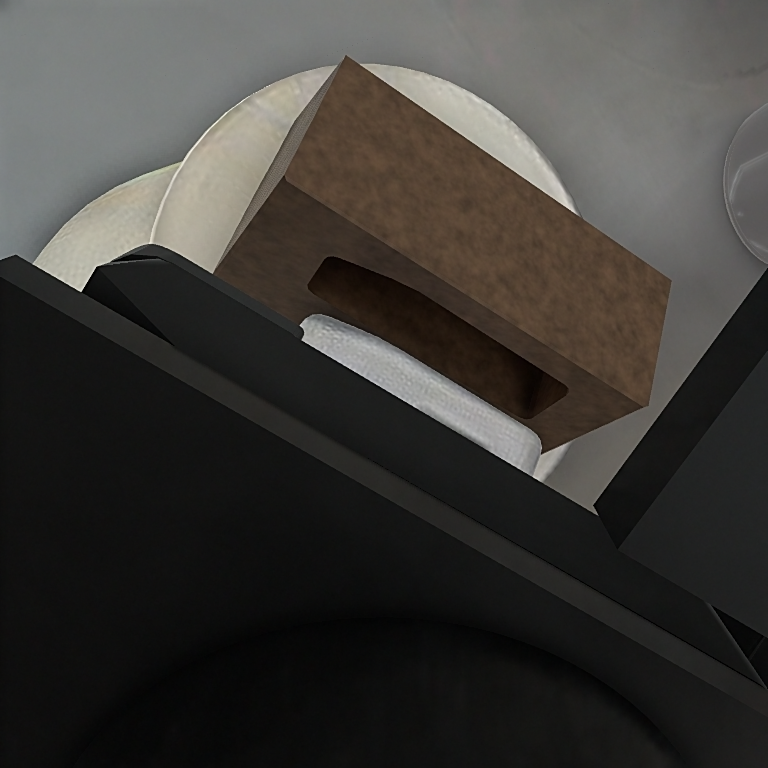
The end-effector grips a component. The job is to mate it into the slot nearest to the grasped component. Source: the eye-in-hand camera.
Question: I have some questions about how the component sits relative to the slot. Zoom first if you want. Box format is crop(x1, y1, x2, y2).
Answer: crop(210, 90, 650, 530)
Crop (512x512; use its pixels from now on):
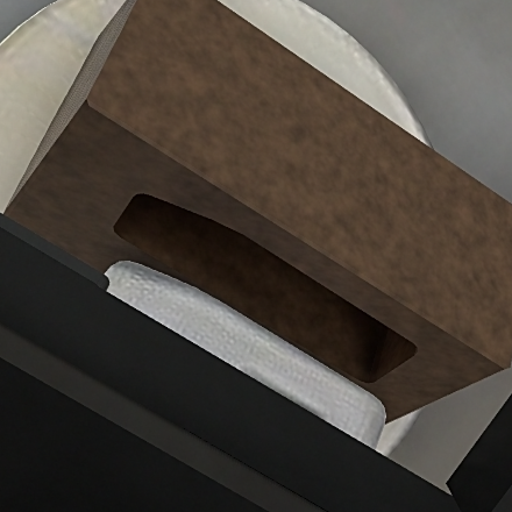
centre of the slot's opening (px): [268, 290]
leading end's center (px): [247, 342]
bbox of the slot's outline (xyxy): [114, 193, 411, 382]
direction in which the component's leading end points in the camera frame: [0.37, -0.77, 0.51]
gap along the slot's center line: 0.48 cm
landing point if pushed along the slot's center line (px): [255, 320]
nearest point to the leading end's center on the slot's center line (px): [260, 313]

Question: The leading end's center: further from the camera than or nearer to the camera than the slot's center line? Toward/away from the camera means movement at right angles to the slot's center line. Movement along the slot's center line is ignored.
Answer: further

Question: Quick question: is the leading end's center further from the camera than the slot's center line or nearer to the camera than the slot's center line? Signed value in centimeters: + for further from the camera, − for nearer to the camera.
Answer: 1.00

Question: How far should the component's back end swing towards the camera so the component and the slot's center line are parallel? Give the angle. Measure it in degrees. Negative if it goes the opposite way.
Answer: 0

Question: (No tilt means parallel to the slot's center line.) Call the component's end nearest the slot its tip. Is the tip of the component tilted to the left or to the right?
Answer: The tip is tilted to the right.

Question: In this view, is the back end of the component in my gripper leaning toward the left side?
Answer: Yes

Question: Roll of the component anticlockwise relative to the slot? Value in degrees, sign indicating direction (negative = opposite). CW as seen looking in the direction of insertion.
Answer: 7
